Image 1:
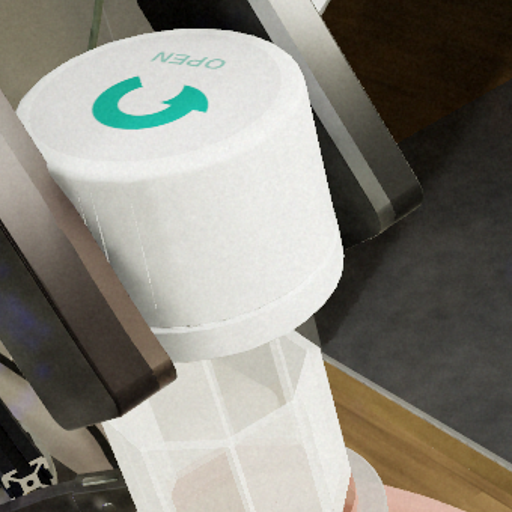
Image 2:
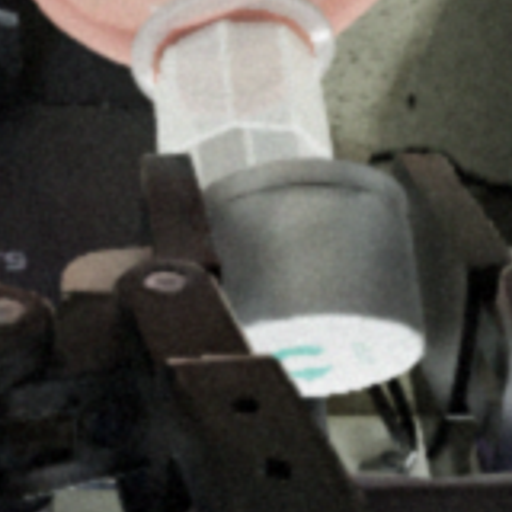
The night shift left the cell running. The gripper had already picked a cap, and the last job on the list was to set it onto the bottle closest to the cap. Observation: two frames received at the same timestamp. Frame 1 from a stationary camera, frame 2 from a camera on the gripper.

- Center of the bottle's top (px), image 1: (208, 379)
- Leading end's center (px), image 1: (206, 275)
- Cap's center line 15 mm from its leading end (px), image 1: (175, 162)
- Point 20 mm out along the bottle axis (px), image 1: (161, 229)
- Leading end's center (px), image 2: (295, 210)
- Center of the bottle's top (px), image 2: (245, 171)
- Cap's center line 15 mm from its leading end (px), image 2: (306, 305)
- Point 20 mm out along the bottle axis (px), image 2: (260, 287)
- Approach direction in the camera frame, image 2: [-0.02, -0.83, 0.56]
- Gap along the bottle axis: 10 mm
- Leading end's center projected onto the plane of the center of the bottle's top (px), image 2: (287, 156)
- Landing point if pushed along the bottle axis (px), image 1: (227, 343)
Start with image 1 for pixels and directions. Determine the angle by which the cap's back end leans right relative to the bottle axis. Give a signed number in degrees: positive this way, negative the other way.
1
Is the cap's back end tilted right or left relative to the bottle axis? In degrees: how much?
1° right
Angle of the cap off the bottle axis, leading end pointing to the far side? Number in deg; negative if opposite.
4
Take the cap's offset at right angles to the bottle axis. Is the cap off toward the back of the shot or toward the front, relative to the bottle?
Toward the back
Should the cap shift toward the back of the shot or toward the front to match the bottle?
Toward the front
